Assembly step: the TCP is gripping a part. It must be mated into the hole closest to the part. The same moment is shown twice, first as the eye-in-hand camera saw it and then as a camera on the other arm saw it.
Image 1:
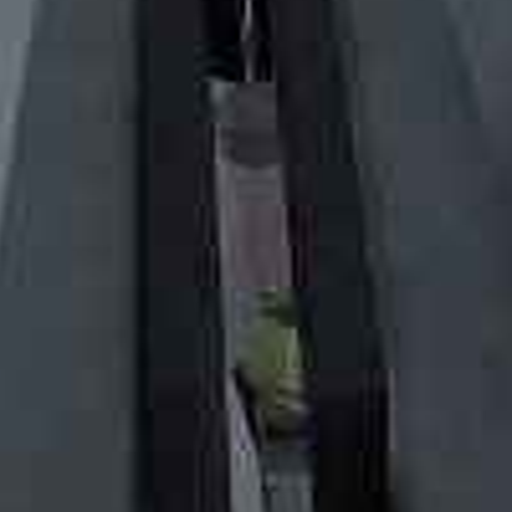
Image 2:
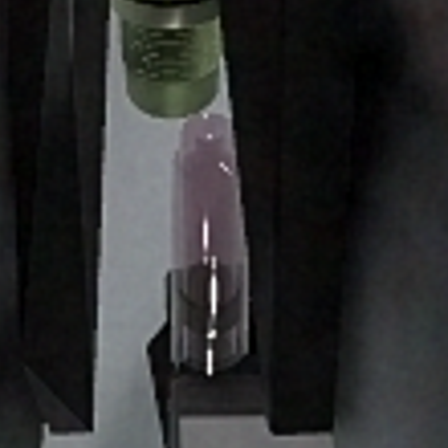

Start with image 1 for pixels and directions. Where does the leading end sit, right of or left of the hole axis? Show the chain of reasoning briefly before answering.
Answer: Leading end at x=268, y=284, hole at x=295, y=296
Gap along the axis ≈ 6.7 mm
Pushed straight in, it lands at x=271, y=327
Its miss has a component of 25.2 px left
Scale that way ≈ 10.39 px/mm
Offset = 25.2 / 10.39 = 2.4 mm
Final answer: left

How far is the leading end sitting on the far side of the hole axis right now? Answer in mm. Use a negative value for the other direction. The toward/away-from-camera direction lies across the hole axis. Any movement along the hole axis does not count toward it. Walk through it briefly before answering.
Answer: Image 1: leading end at x=268, y=284, hole at x=295, y=296
Image 2: leading end at x=209, y=131, hole at x=172, y=91
Let g be the gap along the axis, d the offset away from image 1's camera, and s the offset to the right in image 1
s ≈ -2.4 mm
In image 1 it looks 1.2 mm out along the axis: 0.6 g + 0.8 d + 0.01 s = 1.2
In image 2 it looks 3.8 mm out along the axis: 0.8 g + 0.03 d + 0.6 s = 3.8
Solving: g = 6.7 mm, d = -3.5 mm
Final answer: -3.5
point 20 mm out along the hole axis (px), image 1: x=288, y=157
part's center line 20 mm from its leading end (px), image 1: x=256, y=135
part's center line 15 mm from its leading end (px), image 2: x=209, y=250
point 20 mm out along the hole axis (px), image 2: x=176, y=259
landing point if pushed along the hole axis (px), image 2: x=209, y=73
